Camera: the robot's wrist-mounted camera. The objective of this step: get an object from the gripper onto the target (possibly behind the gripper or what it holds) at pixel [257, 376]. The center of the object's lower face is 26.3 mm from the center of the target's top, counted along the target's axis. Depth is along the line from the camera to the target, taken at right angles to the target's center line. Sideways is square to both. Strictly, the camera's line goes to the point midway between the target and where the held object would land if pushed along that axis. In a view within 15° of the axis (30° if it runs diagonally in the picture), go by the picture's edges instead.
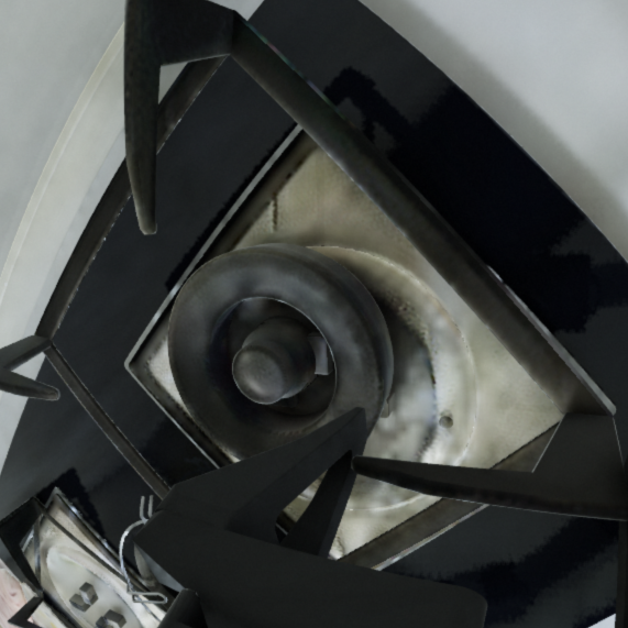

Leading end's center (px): [244, 374]
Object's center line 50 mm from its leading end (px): [176, 423]
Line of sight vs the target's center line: 37 degrees
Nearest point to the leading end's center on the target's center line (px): [231, 397]
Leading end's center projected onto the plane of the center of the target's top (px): [270, 354]
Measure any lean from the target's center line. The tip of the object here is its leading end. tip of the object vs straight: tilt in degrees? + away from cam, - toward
-2°
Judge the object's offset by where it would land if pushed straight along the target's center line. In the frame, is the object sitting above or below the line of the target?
Above
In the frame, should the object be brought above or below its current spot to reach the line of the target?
Below
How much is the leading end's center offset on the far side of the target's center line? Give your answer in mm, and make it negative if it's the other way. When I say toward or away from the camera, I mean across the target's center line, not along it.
-14.6
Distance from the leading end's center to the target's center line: 15.4 mm
